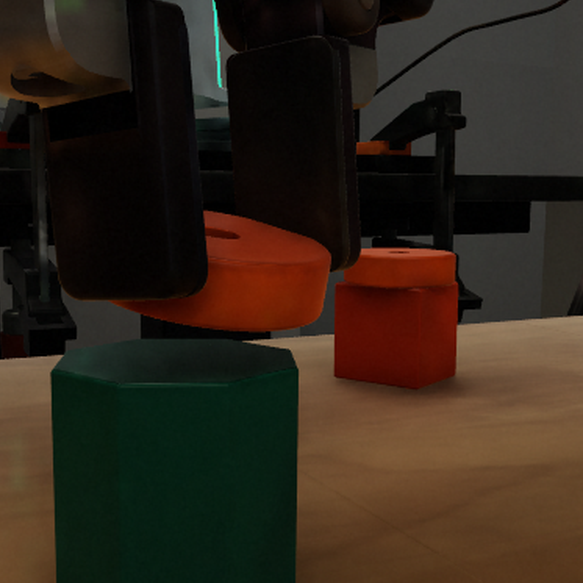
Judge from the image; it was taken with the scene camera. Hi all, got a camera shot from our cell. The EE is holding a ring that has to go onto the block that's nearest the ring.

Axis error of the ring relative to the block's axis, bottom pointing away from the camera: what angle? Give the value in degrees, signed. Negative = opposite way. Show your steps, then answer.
If it were straight, the ring would be seen about 83° from end-on
It's seen about 75° from end-on
Its top leans 83 - 75 = 8° nearer to the camera, so its bottom points further from the camera
So: +8
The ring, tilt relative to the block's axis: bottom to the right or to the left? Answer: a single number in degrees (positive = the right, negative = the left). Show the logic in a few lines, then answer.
Bottom at (204, 294)
10 mm back along its center line: (214, 232)
If it were straight, that would be at (204, 230)
The difference has a component of 9.6 px to the right
At about 6.57 px/mm, that's 9.6 / 6.57 = 1.5 mm
Its top leans asin(1.5 / 10) = 9° that way, so its bottom points to the left
So: -9
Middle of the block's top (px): (177, 358)
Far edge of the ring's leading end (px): (205, 266)
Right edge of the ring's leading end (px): (320, 310)
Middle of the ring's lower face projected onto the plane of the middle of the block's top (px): (204, 360)
